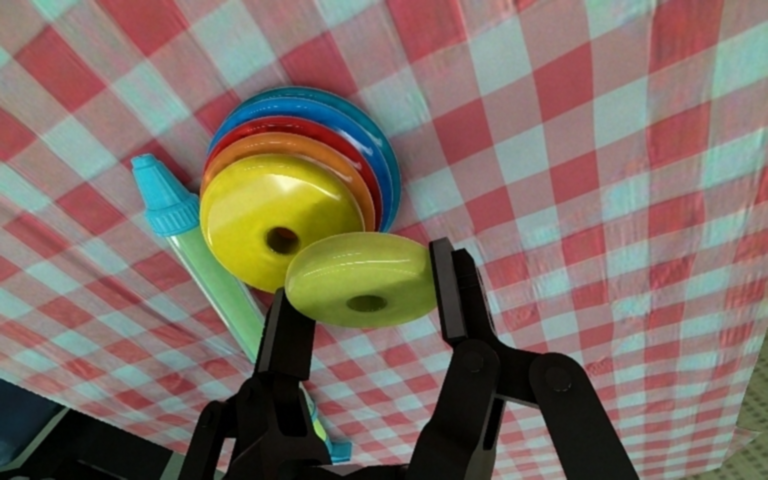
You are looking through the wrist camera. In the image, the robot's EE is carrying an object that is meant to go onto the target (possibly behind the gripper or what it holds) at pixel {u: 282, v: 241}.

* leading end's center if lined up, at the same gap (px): (272, 260)
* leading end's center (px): (367, 273)
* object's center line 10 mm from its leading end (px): (366, 294)
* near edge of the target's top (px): (293, 169)
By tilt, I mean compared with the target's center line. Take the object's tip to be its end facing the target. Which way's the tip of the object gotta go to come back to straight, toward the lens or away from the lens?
Away
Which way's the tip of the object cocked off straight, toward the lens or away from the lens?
Toward
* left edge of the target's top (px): (199, 221)
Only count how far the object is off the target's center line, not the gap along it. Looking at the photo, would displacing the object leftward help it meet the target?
Yes
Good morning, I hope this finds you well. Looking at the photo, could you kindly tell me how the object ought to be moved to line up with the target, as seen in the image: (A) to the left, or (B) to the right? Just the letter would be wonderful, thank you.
A
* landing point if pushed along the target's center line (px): (367, 253)
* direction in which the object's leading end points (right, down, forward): [-0.03, -0.80, 0.60]
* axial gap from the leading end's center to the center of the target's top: 15 mm
